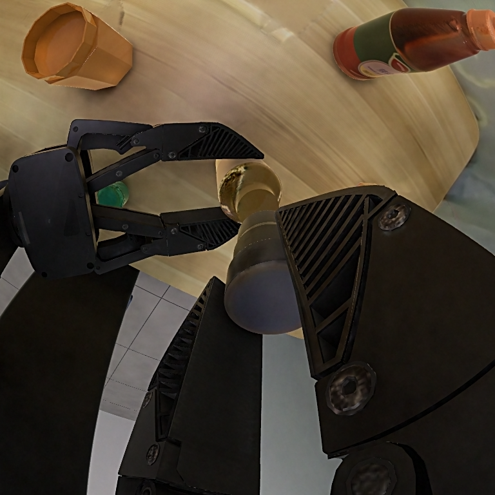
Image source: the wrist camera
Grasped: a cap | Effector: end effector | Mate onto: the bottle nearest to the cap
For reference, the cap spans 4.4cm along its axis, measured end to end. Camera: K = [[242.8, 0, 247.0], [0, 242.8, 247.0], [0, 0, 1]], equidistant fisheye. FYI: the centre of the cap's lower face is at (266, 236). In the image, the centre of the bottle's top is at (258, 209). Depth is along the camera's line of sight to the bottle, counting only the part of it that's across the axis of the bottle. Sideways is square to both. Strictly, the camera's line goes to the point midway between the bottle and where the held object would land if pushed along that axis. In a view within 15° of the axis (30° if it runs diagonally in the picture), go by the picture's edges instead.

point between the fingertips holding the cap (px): (268, 268)
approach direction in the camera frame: [-0.14, -0.50, 0.85]
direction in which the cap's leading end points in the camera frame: [-0.01, -0.51, 0.86]
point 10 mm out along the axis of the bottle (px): (261, 216)
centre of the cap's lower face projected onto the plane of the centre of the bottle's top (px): (255, 211)

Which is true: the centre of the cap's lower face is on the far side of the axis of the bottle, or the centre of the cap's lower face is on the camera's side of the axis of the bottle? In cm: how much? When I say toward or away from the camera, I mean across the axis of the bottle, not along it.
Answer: 0.0 cm

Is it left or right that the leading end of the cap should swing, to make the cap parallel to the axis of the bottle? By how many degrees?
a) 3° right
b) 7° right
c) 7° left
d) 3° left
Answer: c
